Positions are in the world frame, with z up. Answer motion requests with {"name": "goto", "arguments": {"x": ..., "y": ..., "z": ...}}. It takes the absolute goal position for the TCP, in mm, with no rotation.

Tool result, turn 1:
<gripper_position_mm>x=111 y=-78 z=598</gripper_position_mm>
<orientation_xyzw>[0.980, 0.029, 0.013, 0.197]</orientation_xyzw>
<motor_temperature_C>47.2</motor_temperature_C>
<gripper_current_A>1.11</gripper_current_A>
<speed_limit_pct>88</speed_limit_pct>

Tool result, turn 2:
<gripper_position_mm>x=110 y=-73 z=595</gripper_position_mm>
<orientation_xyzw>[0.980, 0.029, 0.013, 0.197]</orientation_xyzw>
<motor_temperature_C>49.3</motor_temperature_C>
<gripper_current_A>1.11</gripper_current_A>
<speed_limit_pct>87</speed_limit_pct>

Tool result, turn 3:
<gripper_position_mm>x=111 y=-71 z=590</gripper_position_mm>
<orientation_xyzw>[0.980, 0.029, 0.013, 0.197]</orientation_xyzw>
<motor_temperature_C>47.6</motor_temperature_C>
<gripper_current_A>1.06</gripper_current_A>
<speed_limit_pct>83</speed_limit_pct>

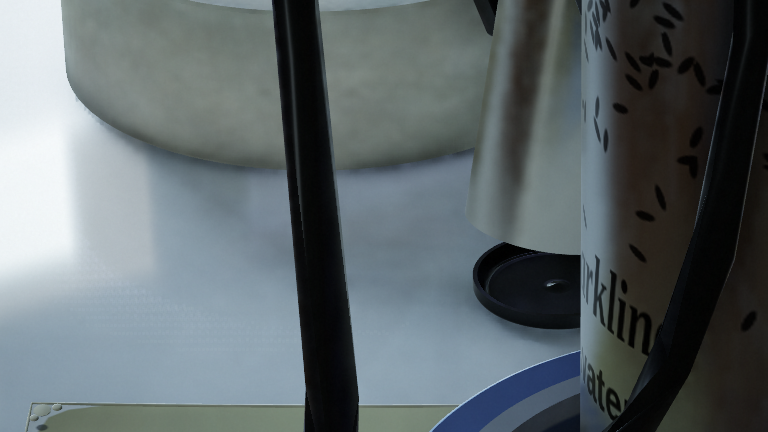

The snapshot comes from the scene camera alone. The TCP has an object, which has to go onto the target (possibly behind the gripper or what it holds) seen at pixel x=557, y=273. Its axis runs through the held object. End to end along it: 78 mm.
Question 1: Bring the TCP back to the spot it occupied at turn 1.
{"name": "goto", "arguments": {"x": 111, "y": -78, "z": 598}}
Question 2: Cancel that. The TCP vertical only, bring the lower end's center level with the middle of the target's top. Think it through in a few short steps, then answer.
Now at x=111 y=-71 z=590
Move by x=0 y=0 z=-12
x: 111 + 0 = 111
y: -71 + 0 = -71
z: 590 - 12 = 578
Final answer: {"name": "goto", "arguments": {"x": 111, "y": -71, "z": 578}}
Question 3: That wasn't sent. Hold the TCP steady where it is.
{"name": "goto", "arguments": {"x": 111, "y": -71, "z": 590}}
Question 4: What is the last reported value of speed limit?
83%
